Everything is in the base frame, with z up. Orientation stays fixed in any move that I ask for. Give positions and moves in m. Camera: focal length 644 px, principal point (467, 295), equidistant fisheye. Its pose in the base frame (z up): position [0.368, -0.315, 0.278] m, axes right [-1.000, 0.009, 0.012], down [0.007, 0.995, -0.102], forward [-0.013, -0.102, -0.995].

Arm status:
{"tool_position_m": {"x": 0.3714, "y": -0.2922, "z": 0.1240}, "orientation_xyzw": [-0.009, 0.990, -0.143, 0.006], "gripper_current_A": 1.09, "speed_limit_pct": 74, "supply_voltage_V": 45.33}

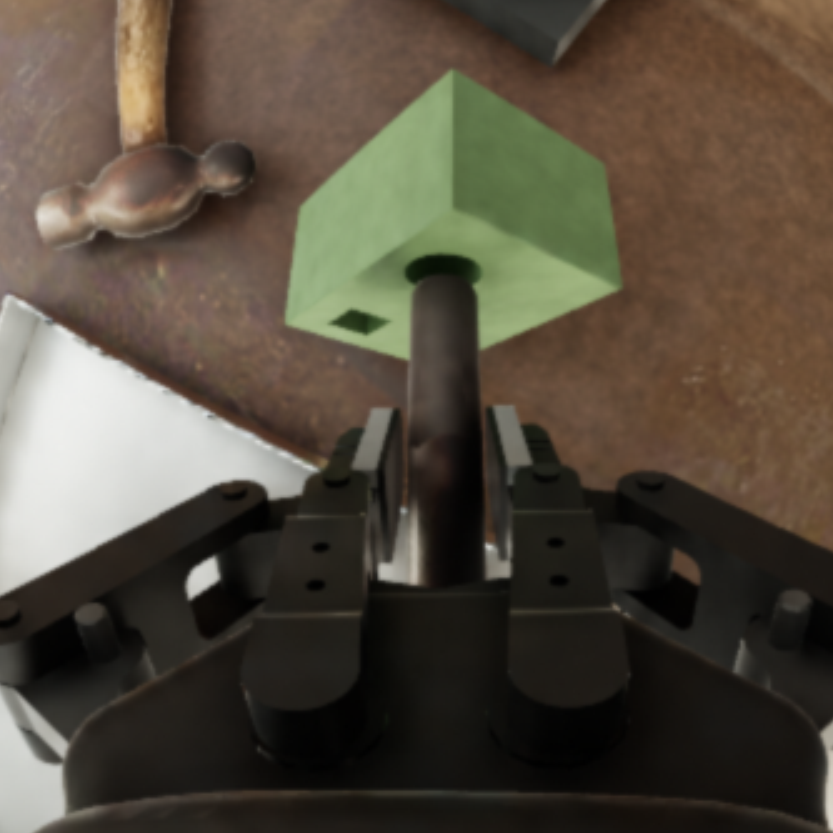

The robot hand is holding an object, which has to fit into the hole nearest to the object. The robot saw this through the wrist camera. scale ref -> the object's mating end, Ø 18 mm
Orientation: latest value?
[-0.009, 0.990, -0.143, 0.006]

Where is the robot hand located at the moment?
{"x": 0.3714, "y": -0.2922, "z": 0.1240}

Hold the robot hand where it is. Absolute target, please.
{"x": 0.3714, "y": -0.2922, "z": 0.1240}
